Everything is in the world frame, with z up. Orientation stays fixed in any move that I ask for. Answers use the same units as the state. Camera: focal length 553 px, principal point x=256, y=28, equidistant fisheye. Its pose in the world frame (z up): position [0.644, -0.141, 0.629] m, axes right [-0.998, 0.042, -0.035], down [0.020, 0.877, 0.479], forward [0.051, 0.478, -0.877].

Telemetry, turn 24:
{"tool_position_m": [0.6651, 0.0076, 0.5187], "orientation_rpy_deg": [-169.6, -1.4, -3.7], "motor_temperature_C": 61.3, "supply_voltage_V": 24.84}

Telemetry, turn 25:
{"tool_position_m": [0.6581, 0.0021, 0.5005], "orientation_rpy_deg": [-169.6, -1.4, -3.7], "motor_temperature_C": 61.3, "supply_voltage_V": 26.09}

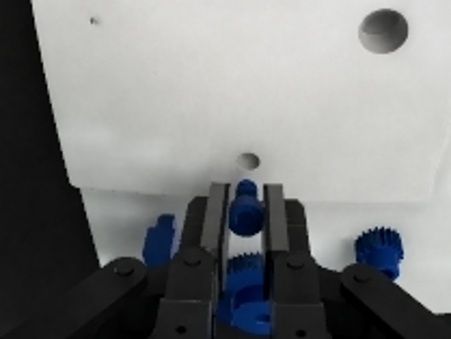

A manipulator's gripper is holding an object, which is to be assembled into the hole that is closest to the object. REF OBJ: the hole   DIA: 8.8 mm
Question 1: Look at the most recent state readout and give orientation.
[-169.6, -1.4, -3.7]

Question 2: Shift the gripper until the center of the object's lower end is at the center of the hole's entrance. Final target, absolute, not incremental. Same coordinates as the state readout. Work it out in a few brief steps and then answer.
Now at [0.6581, 0.0021, 0.5005]
Move by [-0.0006, -0.0087, -0.0061]
x: 0.6581 - 0.0006 = 0.6575
y: 0.0021 - 0.0087 = -0.0066
z: 0.5005 - 0.0061 = 0.4944
Answer: [0.6575, -0.0066, 0.4944]

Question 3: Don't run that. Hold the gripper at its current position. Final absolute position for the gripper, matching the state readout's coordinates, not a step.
[0.6581, 0.0021, 0.5005]
